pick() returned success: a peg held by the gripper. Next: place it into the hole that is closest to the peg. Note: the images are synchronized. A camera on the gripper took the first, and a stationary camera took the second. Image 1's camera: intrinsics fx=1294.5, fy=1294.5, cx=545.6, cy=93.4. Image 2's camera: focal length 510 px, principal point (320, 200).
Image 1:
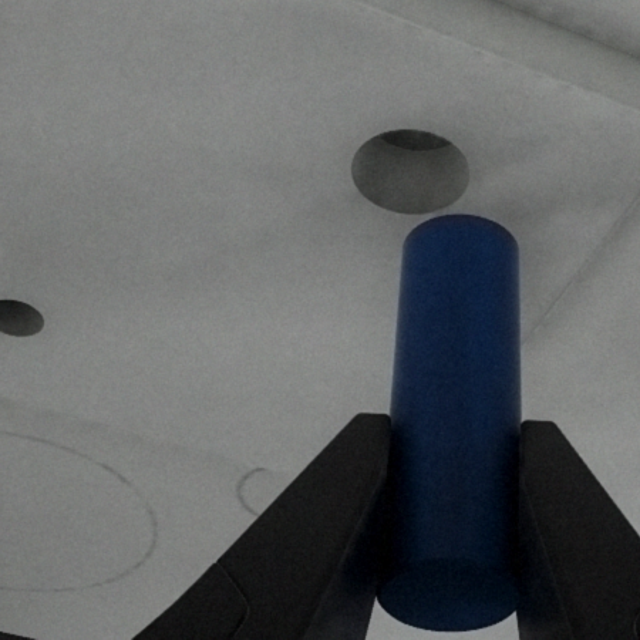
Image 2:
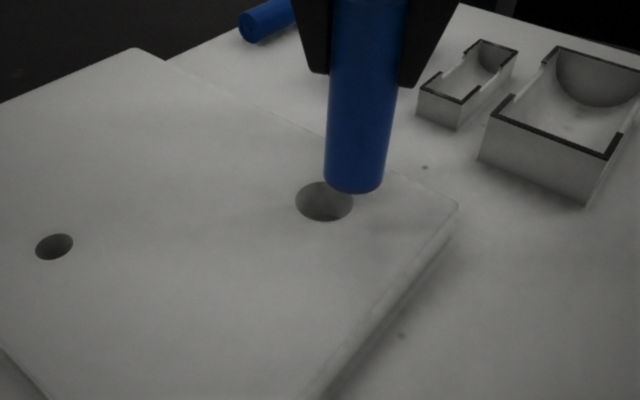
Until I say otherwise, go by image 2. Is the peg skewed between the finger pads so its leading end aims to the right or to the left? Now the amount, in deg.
1 degree left

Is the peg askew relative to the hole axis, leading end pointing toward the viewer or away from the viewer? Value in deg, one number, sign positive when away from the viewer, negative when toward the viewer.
1

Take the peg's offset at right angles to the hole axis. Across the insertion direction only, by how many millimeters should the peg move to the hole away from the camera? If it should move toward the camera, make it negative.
+3.1 mm

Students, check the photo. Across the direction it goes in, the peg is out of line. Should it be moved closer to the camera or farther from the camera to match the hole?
Farther

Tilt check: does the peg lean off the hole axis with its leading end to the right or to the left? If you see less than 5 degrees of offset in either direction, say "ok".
ok
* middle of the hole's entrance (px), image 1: (410, 173)
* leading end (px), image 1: (461, 251)
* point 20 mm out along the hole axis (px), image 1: (398, 280)
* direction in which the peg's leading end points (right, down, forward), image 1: [-0.01, -0.67, 0.75]
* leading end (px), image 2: (352, 175)
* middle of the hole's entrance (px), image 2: (324, 200)
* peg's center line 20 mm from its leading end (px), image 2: (359, 112)
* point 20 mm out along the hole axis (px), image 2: (326, 144)
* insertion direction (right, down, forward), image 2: [-0.03, 0.73, 0.68]
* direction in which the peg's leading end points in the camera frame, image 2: [-0.03, 0.72, 0.70]
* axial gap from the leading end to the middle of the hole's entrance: 12.8 mm
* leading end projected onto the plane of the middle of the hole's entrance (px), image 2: (349, 209)
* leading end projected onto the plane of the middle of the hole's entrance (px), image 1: (465, 184)
